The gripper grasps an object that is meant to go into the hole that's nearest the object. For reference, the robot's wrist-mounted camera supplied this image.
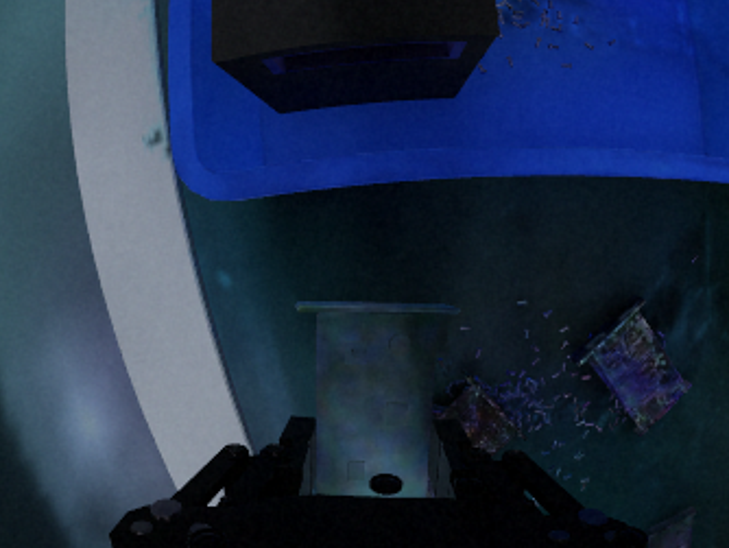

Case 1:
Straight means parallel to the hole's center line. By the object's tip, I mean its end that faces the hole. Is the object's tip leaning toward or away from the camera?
It's leaning away from the camera.
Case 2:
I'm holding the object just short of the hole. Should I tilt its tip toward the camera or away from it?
Toward the camera.
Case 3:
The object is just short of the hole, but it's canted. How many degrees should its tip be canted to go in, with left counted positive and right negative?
+8°
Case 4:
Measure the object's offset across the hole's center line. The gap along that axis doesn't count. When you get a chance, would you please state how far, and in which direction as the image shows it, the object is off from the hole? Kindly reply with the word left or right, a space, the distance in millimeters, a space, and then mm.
left 2 mm
